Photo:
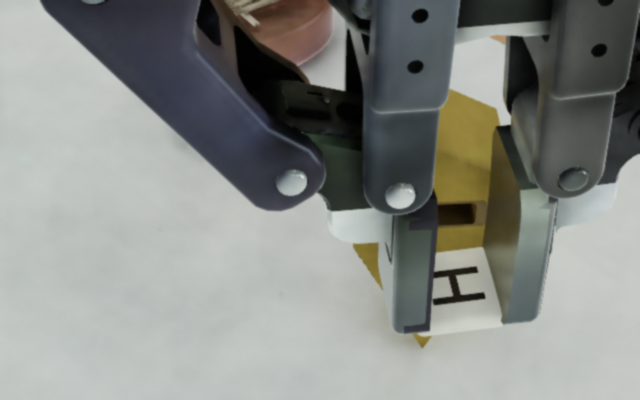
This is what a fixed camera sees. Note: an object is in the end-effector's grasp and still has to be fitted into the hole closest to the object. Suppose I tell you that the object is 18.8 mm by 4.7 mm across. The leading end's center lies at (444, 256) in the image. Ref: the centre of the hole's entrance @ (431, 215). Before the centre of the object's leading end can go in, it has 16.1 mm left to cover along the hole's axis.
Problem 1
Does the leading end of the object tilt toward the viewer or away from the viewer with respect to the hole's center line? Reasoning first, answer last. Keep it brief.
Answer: Leading end at (444, 256)
10 mm back along its center line: (453, 292)
If it were straight, that would be at (450, 291)
The difference has a component of 2.1 px away from the viewer
At about 3.03 px/mm, that's 2.1 / 3.03 = 0.7 mm
Its rear end leans asin(0.7 / 10) = 4° that way, so its leading end points toward the viewer
Final answer: Toward

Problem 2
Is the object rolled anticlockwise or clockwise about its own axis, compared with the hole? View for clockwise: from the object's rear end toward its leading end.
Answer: Anticlockwise

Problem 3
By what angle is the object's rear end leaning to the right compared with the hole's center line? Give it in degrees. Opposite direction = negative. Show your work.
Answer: Leading end at (444, 256)
10 mm back along its center line: (453, 292)
If it were straight, that would be at (450, 291)
The difference has a component of 3.4 px to the right
At about 4.74 px/mm, that's 3.4 / 4.74 = 0.7 mm
Its rear end leans asin(0.7 / 10) = 4° that way, so its leading end points to the left
Final answer: 4

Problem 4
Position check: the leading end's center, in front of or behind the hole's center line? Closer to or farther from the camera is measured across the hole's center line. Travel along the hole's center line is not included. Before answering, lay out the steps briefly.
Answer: Leading end at (444, 256), hole at (431, 215)
Gap along the axis ≈ 16.1 mm
Pushed straight in, it lands at (436, 204)
Its miss has a component of 9.8 px toward the viewer
Scale that way ≈ 3.02 px/mm
Offset = 9.8 / 3.02 = 3.2 mm
Final answer: In front

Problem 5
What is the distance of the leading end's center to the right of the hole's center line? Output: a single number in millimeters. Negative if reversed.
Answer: 1.6

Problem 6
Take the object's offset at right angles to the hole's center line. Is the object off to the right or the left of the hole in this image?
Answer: The right
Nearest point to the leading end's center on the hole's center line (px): (438, 267)
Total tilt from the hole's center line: 6°
